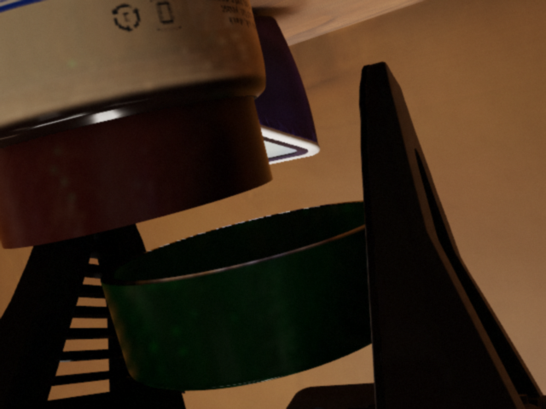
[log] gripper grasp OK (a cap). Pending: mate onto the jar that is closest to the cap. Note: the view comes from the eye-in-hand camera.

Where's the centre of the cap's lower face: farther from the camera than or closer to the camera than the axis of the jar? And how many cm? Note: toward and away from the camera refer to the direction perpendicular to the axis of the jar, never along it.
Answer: 0.49 cm closer
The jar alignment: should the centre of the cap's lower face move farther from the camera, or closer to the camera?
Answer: Farther
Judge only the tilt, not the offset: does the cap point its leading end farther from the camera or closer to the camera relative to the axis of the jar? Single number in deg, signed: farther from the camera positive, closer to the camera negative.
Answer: 1
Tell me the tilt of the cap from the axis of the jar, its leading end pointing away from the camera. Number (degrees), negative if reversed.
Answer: 1
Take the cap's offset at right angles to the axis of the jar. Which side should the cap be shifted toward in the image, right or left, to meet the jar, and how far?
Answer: Left, 21.1 mm
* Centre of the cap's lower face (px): (249, 235)
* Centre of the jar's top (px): (143, 209)
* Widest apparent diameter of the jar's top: 278 px
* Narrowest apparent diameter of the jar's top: 19 px
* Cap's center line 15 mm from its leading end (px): (265, 300)
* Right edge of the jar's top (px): (272, 177)
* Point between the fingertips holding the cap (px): (223, 132)
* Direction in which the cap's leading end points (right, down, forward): [-0.23, -0.97, -0.09]
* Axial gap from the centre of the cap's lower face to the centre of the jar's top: 1.10 cm
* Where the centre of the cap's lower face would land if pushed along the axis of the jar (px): (237, 187)
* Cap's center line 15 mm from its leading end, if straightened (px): (265, 300)
